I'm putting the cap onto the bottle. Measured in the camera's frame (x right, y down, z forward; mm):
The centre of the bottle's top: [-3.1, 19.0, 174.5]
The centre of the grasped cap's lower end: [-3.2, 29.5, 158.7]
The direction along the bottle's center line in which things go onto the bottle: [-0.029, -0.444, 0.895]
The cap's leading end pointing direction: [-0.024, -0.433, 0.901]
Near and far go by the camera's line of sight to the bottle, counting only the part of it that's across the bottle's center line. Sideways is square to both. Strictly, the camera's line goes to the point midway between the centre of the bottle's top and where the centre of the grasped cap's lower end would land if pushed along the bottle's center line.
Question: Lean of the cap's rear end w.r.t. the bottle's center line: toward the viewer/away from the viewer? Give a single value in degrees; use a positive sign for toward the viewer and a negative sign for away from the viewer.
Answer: 1
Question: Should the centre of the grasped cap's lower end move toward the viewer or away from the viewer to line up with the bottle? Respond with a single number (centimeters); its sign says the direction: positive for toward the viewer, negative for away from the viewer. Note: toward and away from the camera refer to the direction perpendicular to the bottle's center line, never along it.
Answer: 0.24
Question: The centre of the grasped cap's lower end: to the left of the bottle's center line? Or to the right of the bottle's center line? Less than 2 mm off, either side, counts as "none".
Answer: none
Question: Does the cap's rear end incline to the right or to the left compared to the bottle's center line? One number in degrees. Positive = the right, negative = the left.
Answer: 0
